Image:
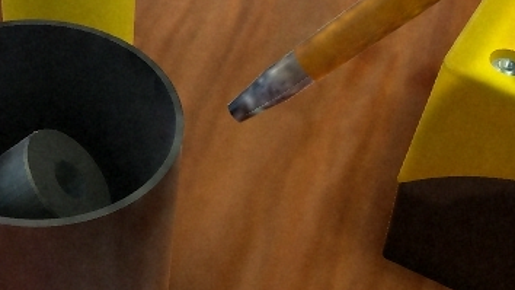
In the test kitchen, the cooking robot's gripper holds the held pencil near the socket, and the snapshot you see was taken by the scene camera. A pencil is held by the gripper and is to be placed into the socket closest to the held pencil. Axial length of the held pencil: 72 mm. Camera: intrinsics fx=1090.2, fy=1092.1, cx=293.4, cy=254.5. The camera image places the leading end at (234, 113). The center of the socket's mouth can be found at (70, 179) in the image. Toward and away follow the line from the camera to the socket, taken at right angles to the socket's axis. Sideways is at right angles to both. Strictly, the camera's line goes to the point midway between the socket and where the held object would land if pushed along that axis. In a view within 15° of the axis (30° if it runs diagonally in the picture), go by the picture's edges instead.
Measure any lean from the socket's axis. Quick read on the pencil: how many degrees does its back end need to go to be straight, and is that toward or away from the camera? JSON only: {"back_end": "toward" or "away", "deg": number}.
{"back_end": "toward", "deg": 5}
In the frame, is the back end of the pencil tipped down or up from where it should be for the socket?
up
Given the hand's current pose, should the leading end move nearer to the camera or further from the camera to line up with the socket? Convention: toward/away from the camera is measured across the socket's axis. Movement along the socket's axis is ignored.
further
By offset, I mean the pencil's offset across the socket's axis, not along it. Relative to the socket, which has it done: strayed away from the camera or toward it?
toward
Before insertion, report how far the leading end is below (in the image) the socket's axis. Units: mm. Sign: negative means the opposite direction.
5
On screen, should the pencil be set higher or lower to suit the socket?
higher
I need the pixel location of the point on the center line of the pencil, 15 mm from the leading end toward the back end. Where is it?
(318, 55)
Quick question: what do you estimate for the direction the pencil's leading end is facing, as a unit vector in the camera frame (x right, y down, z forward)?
[-0.80, 0.49, 0.35]
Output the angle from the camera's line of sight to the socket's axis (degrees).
57
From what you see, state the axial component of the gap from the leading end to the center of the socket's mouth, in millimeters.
32
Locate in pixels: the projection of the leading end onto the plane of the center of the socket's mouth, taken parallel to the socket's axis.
(76, 213)
